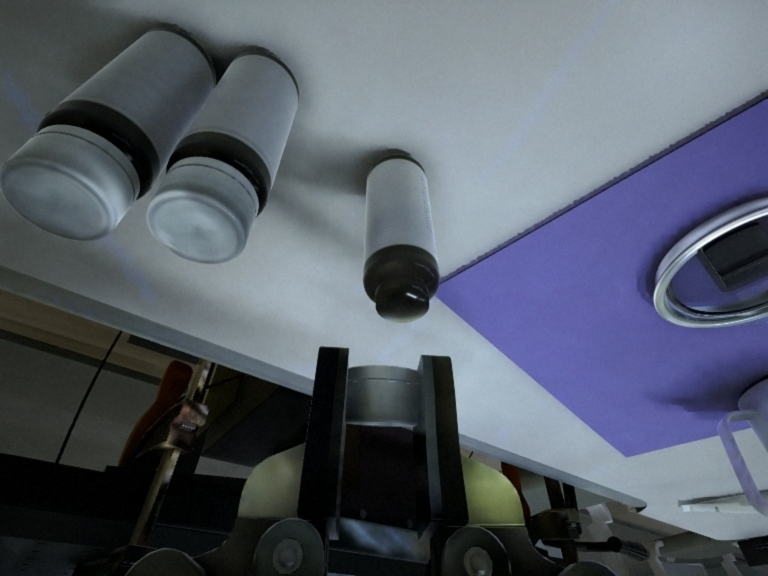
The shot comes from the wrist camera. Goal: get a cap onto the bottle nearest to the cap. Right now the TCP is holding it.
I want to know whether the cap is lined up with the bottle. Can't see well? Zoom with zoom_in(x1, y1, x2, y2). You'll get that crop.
zoom_in(310, 290, 500, 480)
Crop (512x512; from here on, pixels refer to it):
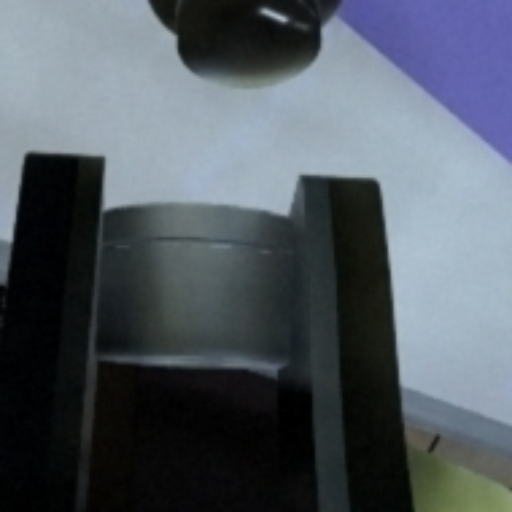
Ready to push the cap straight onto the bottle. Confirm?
Not yet. Swing the cap's back end 3° right and 20° to the near side, pivoting on its leading end. Shift the cap 6 mm right and 5 mm to the near side. Then guide it straight on.
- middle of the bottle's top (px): [249, 44]
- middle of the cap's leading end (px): [198, 222]
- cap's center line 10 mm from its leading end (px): [193, 325]
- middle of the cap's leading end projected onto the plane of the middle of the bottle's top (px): [197, 72]
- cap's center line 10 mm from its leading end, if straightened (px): [198, 315]
